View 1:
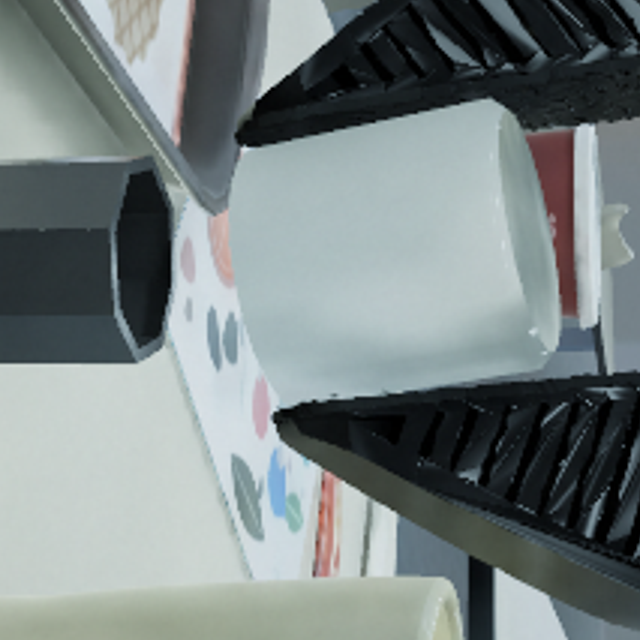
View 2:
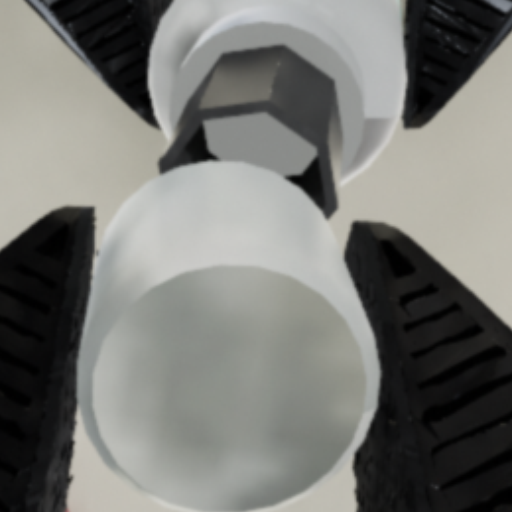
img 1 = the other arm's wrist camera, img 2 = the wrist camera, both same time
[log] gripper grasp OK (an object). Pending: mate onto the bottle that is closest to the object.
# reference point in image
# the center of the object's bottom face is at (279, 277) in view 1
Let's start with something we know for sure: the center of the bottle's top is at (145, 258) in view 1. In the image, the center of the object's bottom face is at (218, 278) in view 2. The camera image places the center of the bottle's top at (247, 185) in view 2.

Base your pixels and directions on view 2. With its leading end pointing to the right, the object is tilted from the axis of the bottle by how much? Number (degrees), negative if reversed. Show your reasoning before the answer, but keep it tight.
Leading end at (218, 278)
20 mm back along its center line: (226, 360)
If it were straight, that would be at (191, 376)
The difference has a component of 29.3 px to the right
At about 10.73 px/mm, that's 29.3 / 10.73 = 2.7 mm
Its rear end leans asin(2.7 / 20) = 8° that way, so its leading end points to the left
Final answer: -8
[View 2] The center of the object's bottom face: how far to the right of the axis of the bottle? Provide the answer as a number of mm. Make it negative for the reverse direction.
-0.3
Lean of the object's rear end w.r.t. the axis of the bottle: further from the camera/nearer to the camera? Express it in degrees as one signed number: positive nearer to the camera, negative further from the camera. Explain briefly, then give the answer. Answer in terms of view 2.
Leading end at (218, 278)
20 mm back along its center line: (226, 360)
If it were straight, that would be at (191, 376)
The difference has a component of 23.2 px nearer to the camera
At about 9.19 px/mm, that's 23.2 / 9.19 = 2.5 mm
Its rear end leans asin(2.5 / 20) = 7° that way, so its leading end points further from the camera
Final answer: 7
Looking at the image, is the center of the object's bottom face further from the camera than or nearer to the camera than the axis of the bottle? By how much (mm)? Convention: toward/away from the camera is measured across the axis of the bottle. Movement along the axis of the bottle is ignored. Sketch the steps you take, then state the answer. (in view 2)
View 2: leading end at (218, 278), bottle at (247, 185)
View 1: leading end at (279, 277), bottle at (145, 258)
Let g be the gap along the axis, d the offset away from view 2's camera, and s the offset to the right in view 2
s ≈ -0.3 mm
In view 2 it looks 10.7 mm out along the axis: 0.4 g + 0.92 d = 10.7
In view 1 it looks 13.7 mm out along the axis: 0.95 g + 0.3 d + 0.09 s = 13.7
Solving: g = 12.5 mm, d = 6.2 mm
Final answer: 6.2 mm further
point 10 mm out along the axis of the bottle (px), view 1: (240, 257)
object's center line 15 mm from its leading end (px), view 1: (419, 251)
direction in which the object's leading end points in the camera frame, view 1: [-0.93, 0.19, 0.31]
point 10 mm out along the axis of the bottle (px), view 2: (238, 220)
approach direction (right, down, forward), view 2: [0.11, -0.36, 0.93]
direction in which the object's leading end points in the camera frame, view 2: [-0.05, -0.28, 0.96]
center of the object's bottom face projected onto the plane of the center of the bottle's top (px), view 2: (231, 230)
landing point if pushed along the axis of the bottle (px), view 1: (163, 278)
